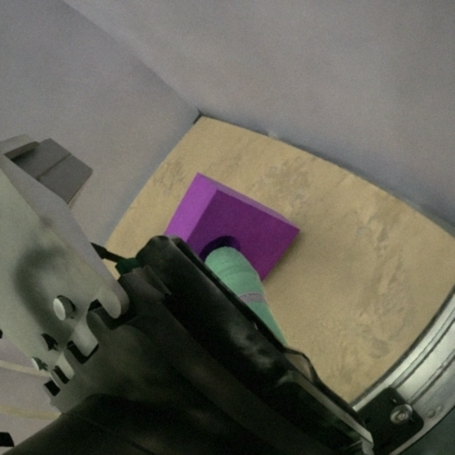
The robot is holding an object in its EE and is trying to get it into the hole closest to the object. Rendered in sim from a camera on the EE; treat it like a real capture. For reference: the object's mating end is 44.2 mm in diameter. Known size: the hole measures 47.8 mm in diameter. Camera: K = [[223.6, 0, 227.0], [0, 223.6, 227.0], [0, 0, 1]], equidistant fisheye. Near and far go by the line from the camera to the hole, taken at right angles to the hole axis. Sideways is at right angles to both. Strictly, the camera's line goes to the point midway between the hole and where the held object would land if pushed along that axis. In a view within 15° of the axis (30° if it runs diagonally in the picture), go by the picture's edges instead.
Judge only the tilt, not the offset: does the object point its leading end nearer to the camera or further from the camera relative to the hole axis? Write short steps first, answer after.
If it were straight, the object would be seen about 52° from end-on
It's seen about 43° from end-on
Its tail end leans 52 - 43 = 9° nearer to the camera, so its leading end points further from the camera
=> further
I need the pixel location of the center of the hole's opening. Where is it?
(219, 255)
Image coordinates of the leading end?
(221, 260)
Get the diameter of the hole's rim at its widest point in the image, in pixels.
48 px
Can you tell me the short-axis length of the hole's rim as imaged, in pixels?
31 px
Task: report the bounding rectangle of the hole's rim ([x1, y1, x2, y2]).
[197, 235, 240, 273]
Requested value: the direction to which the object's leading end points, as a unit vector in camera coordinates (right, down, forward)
[-0.29, -0.51, 0.81]
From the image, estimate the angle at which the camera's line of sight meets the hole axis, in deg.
51 degrees
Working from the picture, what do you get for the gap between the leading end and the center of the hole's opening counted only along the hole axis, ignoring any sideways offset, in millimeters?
6.2 mm
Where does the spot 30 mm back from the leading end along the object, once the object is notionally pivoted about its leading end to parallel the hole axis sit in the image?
(238, 281)
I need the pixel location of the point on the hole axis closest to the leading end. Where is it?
(222, 259)
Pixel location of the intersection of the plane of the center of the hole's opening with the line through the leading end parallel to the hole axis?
(219, 256)
